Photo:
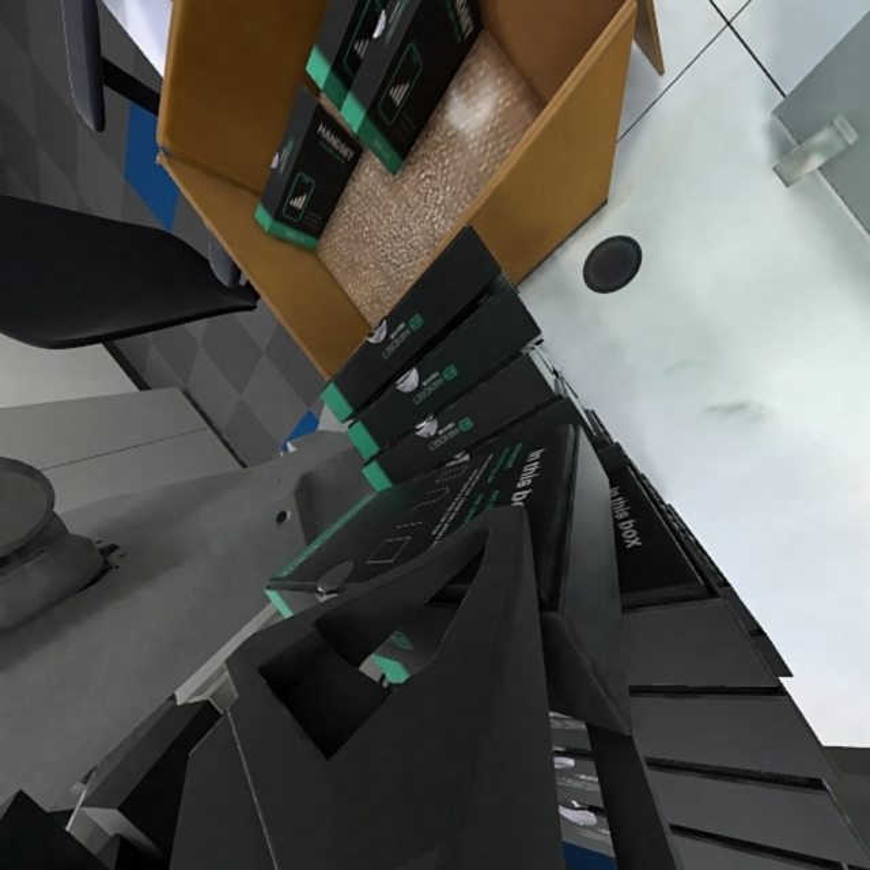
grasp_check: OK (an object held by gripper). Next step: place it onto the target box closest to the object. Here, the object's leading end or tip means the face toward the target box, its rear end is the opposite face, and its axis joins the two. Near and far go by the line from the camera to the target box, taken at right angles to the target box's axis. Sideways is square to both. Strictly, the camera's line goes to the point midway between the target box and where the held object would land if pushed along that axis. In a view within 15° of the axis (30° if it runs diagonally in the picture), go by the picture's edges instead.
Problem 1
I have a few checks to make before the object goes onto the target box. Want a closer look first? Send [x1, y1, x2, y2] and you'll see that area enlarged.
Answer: [240, 270, 660, 690]
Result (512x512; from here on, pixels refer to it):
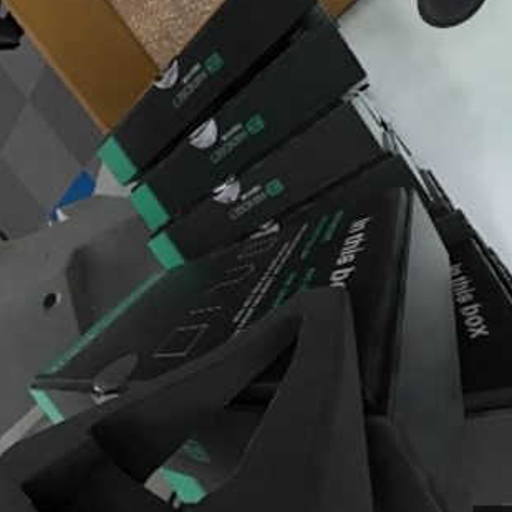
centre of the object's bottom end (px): (259, 265)
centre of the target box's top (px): (279, 249)
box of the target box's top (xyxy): [177, 150, 436, 313]
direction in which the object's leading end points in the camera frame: [0.47, -0.41, 0.78]
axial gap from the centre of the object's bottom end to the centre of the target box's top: 33.0 mm
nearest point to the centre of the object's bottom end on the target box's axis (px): (265, 273)
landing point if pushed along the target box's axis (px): (273, 243)
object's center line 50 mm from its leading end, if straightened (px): (226, 315)

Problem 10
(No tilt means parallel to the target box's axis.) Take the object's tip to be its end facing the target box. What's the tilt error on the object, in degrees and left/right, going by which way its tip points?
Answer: 2.3° right

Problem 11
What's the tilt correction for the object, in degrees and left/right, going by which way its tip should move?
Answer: 2.3° left

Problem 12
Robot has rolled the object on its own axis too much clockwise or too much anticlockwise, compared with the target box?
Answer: clockwise

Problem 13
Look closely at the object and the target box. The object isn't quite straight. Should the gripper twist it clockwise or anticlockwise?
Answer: anticlockwise

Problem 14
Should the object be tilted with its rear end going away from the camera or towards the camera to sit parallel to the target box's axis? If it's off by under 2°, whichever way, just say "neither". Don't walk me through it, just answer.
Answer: towards

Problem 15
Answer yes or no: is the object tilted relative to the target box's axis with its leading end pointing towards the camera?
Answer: yes

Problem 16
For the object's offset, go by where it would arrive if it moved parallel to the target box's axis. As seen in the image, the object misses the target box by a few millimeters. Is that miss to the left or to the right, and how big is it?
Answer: To the left, 5.8 mm

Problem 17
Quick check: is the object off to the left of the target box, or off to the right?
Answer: It's off to the left.
